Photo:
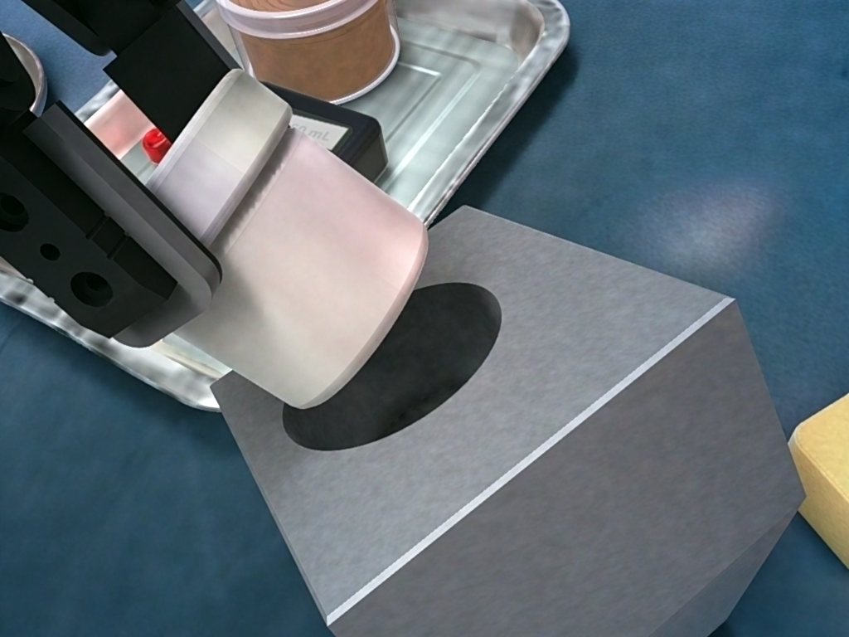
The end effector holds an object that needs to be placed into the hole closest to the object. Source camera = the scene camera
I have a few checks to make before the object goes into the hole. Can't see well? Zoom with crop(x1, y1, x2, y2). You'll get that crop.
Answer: crop(50, 60, 570, 580)
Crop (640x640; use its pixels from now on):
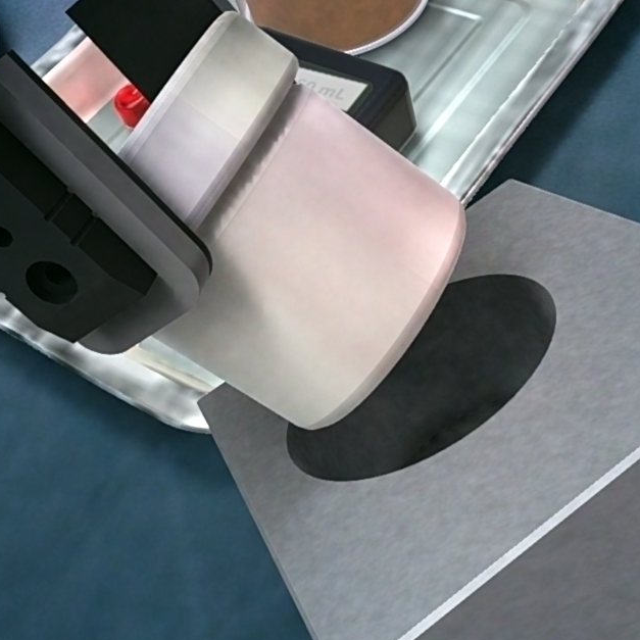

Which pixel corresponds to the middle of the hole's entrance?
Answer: [417, 368]

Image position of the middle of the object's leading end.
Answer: [386, 316]

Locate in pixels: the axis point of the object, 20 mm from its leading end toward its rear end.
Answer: [289, 251]

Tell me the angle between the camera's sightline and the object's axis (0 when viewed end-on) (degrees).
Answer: 75

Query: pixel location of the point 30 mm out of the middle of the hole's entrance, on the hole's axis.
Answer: [328, 229]

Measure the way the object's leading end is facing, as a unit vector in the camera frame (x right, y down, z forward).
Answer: [0.78, 0.54, 0.32]

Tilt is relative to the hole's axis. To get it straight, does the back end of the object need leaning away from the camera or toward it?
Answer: Toward the camera

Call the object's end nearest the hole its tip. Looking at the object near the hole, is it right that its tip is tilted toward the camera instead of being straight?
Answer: Yes

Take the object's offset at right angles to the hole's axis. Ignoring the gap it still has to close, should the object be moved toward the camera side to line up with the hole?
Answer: Yes

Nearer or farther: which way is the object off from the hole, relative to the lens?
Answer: Farther

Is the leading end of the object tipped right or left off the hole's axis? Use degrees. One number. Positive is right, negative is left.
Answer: 22

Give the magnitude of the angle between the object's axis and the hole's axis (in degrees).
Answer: 24
